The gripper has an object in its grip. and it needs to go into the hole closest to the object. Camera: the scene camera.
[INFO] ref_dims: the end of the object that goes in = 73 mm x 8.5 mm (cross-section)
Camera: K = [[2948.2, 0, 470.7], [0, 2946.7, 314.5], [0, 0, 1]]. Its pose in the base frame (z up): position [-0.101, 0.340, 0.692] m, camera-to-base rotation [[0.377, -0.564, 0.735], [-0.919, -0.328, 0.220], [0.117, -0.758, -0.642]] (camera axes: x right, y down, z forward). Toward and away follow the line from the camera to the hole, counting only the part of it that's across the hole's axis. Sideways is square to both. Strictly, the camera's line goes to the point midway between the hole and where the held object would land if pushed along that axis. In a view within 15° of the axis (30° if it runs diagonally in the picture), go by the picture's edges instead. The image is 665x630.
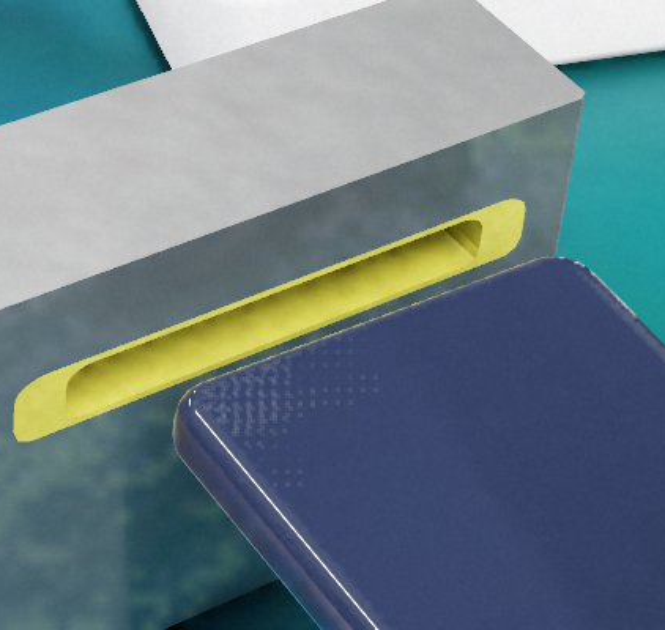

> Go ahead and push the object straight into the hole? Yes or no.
No. Tilt the object's back end 3° toward the top of the picture, pivoting on its leading end. Move the object 7.0 mm toward the bottom of the picture and 2.7 mm toward the viewer. Then push it straight in.
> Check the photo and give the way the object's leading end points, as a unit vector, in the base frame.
[0.53, 0.85, 0.05]
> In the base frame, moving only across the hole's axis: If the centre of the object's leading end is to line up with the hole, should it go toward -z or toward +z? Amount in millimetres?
2.0 mm -z
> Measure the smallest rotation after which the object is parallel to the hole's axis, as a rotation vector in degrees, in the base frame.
[-2, 1, 1]
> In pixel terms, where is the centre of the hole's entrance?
[282, 313]
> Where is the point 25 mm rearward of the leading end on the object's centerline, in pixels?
[468, 441]
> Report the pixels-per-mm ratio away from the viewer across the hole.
4.1
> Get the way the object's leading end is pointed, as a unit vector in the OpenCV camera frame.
[-0.58, -0.61, 0.54]
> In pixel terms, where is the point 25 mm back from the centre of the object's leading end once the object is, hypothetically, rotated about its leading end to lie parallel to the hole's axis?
[472, 434]
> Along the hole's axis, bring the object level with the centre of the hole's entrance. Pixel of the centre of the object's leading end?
[323, 288]
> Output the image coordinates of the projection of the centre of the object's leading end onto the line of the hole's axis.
[327, 359]
